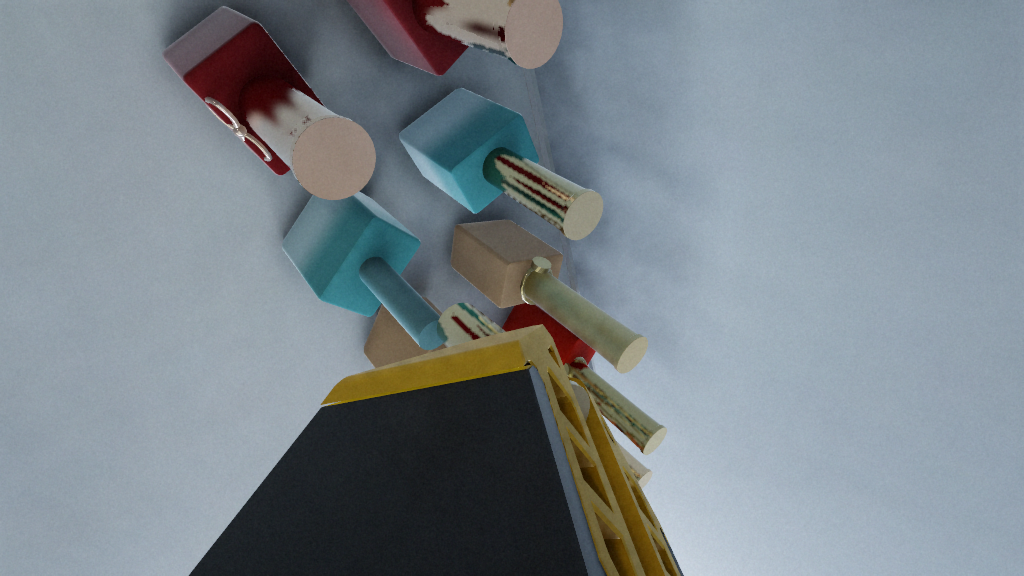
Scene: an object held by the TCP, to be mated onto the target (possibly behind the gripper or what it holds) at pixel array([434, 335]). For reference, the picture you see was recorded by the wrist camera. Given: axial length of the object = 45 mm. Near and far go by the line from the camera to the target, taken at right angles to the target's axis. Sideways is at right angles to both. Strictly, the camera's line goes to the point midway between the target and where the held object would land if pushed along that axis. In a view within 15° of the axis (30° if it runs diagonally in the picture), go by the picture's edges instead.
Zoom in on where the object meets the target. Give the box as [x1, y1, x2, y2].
[390, 270, 500, 380]
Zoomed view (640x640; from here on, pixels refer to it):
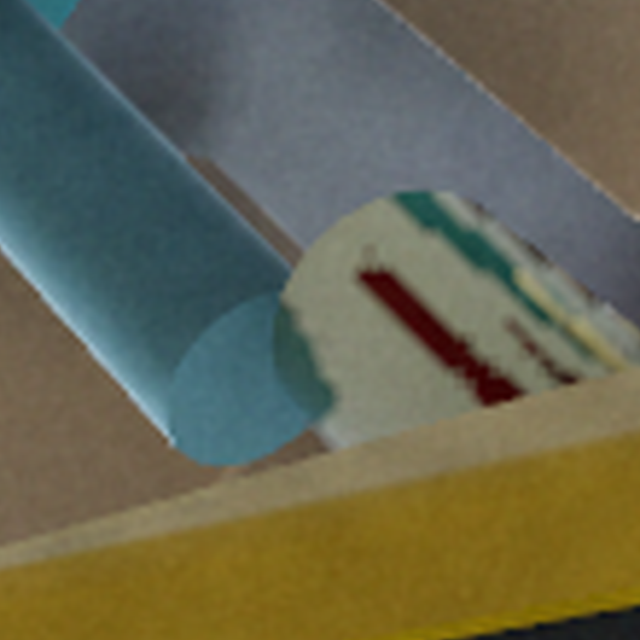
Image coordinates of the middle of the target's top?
(258, 379)
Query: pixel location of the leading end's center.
(400, 318)
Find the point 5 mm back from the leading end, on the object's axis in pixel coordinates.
(449, 364)
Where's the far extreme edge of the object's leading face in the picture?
(475, 397)
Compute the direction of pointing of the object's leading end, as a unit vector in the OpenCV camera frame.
[-0.52, -0.34, 0.78]
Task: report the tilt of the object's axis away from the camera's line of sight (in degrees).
36
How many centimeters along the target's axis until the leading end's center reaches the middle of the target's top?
0.21 cm
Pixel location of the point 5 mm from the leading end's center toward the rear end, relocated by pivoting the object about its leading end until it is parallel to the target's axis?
(461, 378)
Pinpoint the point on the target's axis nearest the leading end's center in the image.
(282, 405)
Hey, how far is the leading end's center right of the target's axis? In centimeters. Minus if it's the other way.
+0.64
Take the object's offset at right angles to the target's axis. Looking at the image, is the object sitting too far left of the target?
No
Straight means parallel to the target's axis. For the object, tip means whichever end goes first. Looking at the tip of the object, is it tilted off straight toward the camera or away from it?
Away
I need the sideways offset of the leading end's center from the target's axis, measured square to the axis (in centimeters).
0.65
